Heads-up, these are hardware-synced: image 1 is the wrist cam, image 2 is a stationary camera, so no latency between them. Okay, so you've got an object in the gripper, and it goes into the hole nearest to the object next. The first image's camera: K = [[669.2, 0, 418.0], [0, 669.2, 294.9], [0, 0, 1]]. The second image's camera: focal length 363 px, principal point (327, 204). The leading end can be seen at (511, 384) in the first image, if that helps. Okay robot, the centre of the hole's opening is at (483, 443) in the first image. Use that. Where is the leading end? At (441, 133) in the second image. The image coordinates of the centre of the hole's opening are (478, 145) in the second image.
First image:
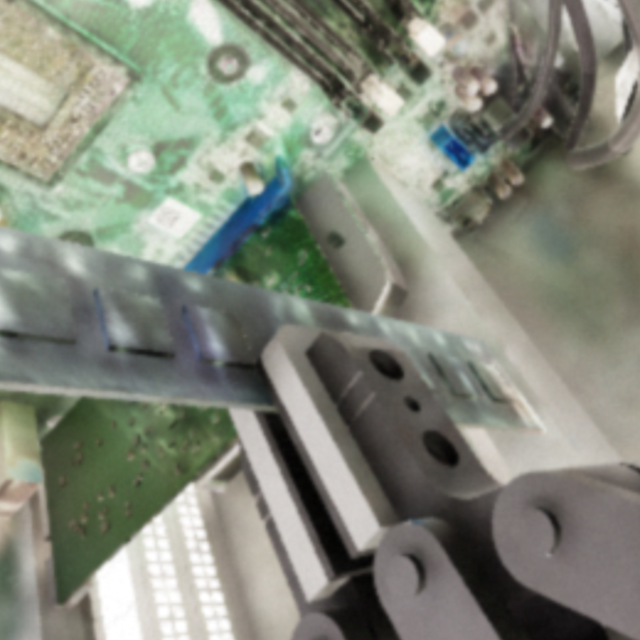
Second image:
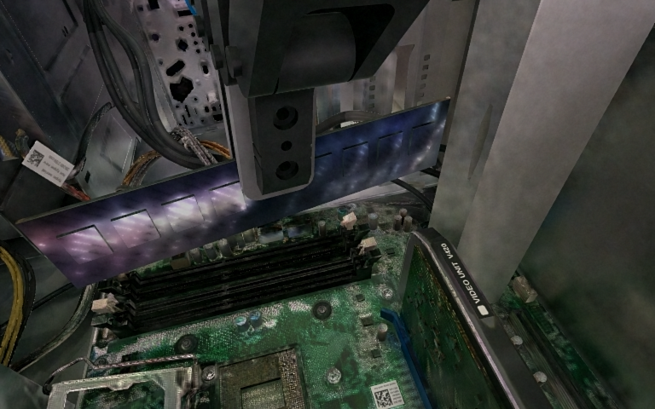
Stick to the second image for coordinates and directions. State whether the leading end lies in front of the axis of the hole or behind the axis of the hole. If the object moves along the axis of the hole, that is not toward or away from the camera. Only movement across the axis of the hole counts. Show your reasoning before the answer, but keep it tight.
The second image: leading end at (441, 133), hole at (478, 145)
The first image: leading end at (511, 384), hole at (483, 443)
Let g be the gap along the axis, d the offset away from the second image's camera, and s the offset downward in the second image
s ≈ -6.7 mm
In the second image it looks 12.2 mm out along the axis: 0.85 g + 0.52 d + 0.02 s = 12.2
In the first image it looks -15.7 mm across the axis (down is positive): -1.0 d + 0.06 s = -15.7
Solving: g = 5.2 mm, d = 15.3 mm
Answer: behind

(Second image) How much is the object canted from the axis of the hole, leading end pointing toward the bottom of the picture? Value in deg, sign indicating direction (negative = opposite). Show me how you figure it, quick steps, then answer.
Leading end at (441, 133)
50 mm back along its center line: (321, 171)
If it were straight, that would be at (313, 157)
The difference has a component of 15.5 px toward the bottom of the picture
At about 2.86 px/mm, that's 15.5 / 2.86 = 5.4 mm
Its rear end leans asin(5.4 / 50) = 6° that way, so its leading end points toward the top of the picture
Answer: -6

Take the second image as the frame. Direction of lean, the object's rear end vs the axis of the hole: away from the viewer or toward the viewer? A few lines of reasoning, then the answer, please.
If it were straight, the object would be seen about 63° from end-on
It's seen about 54° from end-on
Its rear end leans 63 - 54 = 9° toward the viewer, so its leading end points away from the viewer
Answer: toward

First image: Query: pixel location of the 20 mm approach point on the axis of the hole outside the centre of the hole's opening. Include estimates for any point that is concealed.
(440, 429)

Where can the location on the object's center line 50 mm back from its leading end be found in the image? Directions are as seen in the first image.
(362, 359)

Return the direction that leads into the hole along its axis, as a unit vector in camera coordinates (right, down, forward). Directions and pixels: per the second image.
[0.97, -0.20, 0.14]

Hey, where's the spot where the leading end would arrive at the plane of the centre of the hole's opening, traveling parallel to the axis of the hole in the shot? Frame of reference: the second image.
(453, 131)

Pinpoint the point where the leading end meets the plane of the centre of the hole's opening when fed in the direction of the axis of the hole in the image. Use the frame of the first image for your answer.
(520, 389)

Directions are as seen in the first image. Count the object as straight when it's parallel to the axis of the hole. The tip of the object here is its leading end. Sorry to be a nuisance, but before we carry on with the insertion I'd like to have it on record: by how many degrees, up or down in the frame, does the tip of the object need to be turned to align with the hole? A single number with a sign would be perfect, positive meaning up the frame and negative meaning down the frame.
-10°

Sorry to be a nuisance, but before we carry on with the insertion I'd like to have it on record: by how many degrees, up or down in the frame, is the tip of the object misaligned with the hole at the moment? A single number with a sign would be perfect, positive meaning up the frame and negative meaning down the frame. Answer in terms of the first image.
+10°
